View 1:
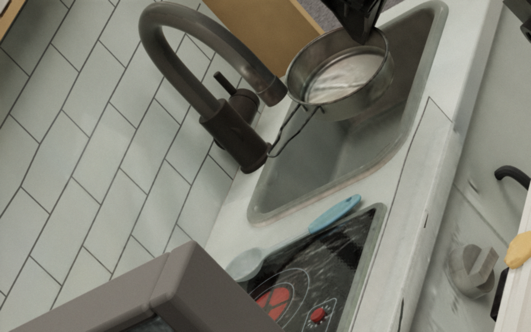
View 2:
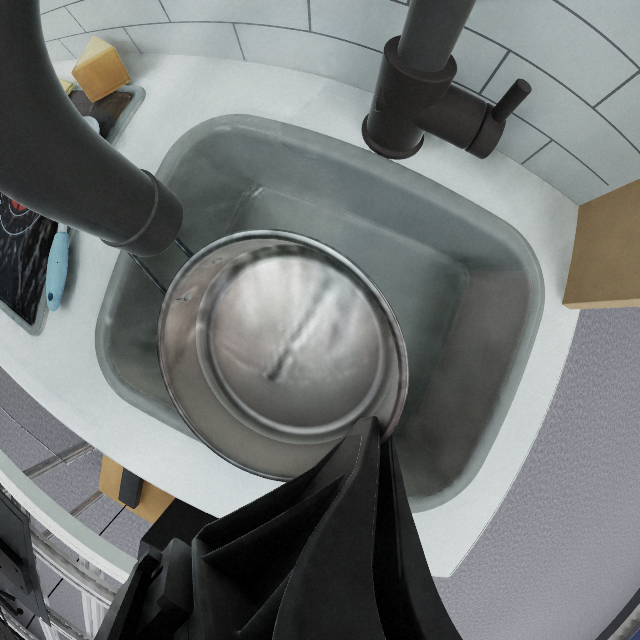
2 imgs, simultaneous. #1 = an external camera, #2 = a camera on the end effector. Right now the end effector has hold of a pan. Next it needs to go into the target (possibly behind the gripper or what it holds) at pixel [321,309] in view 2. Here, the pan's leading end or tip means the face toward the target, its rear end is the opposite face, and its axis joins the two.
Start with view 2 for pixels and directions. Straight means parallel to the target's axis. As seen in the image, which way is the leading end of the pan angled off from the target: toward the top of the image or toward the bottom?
top

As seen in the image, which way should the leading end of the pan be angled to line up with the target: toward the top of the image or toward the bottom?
bottom

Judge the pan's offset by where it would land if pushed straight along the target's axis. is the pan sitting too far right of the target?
no

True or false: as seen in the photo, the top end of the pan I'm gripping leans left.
True

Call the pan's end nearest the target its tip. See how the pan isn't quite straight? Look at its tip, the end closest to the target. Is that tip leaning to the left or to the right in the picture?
Right

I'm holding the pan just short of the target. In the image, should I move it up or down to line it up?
up
